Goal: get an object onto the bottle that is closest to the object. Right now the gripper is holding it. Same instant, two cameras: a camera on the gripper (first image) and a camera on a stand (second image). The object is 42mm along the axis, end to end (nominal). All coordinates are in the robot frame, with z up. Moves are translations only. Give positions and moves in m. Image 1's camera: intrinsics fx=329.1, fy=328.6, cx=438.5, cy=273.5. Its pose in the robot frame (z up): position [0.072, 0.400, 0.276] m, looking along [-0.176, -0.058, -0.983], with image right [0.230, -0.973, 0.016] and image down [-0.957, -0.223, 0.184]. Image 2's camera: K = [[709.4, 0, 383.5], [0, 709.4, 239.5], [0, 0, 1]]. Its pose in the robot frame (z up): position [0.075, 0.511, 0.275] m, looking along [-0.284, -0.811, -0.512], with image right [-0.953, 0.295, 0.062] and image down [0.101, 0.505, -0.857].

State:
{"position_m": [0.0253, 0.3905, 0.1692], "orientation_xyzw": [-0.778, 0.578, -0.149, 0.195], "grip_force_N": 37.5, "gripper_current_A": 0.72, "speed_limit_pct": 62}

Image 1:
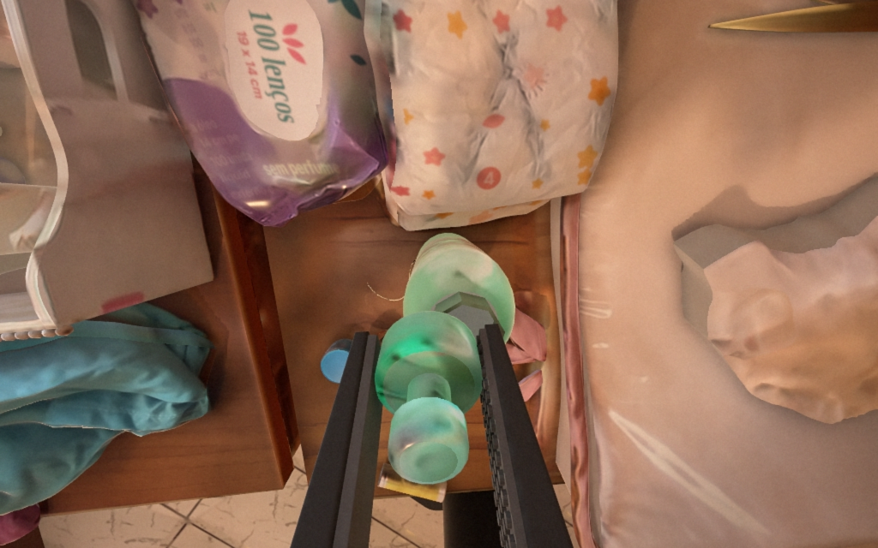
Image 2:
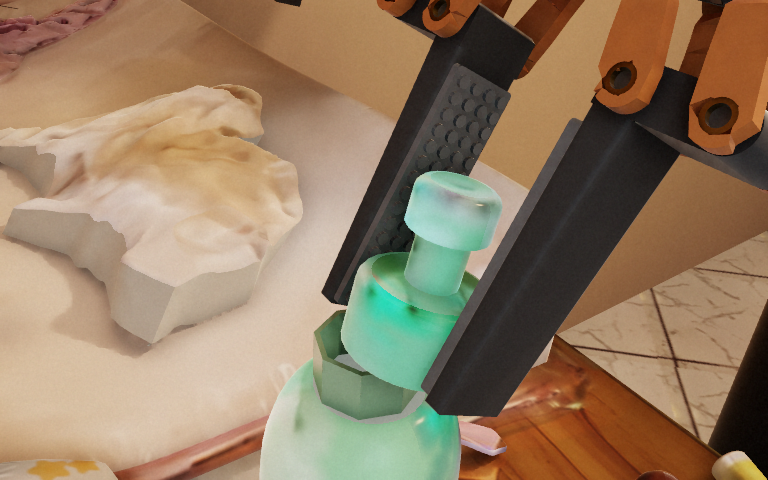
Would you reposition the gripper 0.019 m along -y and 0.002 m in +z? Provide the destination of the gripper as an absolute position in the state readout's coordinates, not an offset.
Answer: [0.0253, 0.3715, 0.1712]
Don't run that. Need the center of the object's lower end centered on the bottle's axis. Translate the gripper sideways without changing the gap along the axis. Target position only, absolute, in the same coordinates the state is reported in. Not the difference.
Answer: [0.0313, 0.3778, 0.1692]
